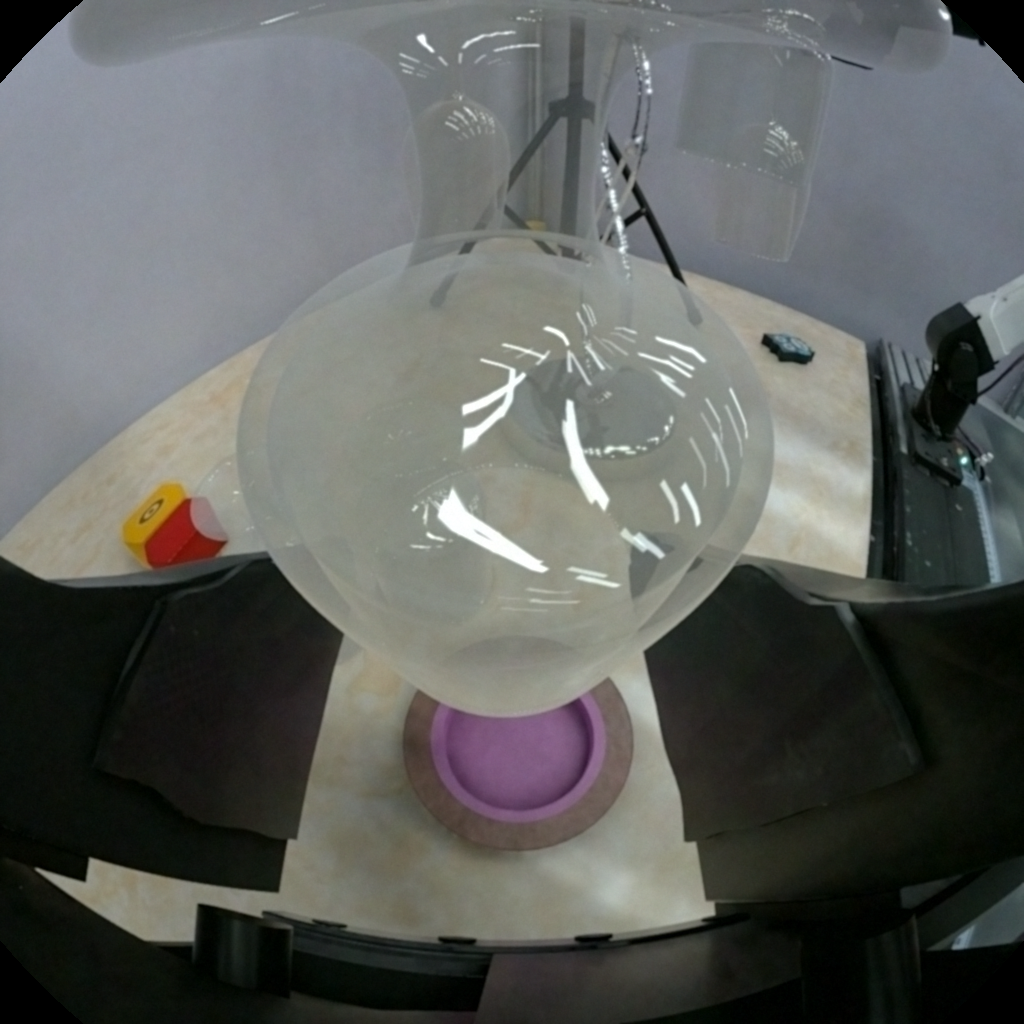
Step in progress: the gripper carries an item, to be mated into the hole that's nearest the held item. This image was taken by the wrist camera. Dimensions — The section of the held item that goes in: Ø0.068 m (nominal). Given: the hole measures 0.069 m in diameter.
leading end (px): (504, 577)
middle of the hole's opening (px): (518, 737)
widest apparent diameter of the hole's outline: 152 px
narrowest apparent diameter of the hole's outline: 141 px
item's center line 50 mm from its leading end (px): (505, 456)
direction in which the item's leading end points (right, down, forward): [-0.02, 0.49, 0.87]
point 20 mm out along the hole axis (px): (519, 725)
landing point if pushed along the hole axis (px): (508, 713)
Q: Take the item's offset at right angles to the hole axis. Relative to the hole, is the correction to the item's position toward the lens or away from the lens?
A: Toward the lens
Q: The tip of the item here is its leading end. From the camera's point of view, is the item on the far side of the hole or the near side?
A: The far side
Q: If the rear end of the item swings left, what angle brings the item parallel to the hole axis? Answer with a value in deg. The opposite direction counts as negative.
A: 1
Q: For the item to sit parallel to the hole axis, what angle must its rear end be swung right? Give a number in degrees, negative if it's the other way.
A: -1
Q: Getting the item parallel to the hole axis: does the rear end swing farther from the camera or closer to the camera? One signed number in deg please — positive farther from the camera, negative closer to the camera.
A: 13
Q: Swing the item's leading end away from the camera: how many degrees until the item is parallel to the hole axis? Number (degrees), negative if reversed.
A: -13
